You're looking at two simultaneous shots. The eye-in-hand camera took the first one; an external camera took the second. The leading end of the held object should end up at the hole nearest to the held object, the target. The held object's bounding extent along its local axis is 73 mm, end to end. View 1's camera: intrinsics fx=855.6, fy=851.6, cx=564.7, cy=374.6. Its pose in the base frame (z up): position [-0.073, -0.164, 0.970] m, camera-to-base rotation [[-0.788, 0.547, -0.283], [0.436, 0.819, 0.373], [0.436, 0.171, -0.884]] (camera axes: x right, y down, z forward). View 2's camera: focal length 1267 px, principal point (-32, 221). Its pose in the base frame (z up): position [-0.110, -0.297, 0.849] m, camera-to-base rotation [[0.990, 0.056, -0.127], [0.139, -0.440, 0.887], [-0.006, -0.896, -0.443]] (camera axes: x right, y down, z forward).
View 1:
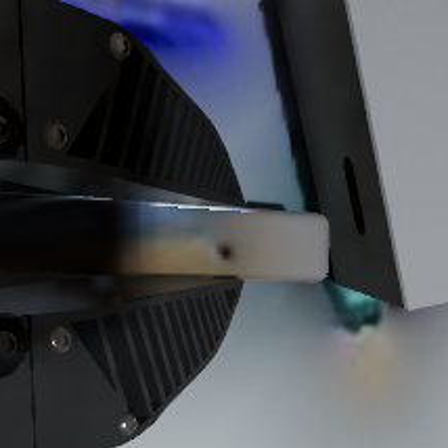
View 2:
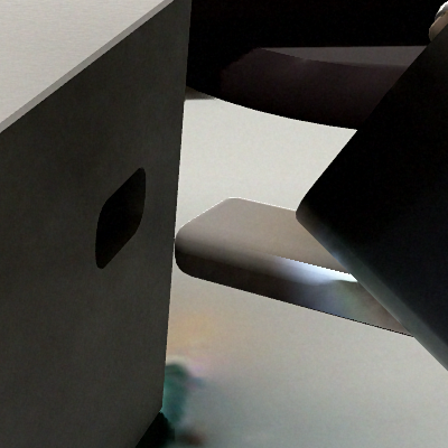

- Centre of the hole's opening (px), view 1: (354, 196)
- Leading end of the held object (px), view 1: (327, 248)
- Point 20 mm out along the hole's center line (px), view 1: (261, 211)
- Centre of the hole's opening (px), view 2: (121, 217)
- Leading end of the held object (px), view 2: (196, 231)
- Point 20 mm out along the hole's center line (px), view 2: (271, 249)
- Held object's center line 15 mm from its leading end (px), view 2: (296, 256)
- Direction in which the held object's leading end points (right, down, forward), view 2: [-0.75, -0.21, 0.63]
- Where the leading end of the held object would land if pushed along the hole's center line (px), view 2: (147, 221)
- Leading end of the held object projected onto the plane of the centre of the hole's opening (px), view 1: (358, 242)
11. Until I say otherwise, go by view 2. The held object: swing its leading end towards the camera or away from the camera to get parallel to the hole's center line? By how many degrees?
14° towards
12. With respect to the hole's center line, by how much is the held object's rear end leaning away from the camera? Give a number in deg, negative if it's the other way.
-14
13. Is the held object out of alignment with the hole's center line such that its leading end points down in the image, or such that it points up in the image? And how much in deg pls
2° up
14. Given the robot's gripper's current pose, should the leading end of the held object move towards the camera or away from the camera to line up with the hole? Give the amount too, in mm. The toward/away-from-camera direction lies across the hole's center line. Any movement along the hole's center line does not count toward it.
12 mm towards
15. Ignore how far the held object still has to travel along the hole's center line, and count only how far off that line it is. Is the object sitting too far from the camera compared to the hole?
Yes
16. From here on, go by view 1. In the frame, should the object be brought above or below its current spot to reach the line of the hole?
Above
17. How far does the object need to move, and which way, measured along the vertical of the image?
10 mm toward the top
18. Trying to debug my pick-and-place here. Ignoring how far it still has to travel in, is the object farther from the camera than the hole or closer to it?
Farther
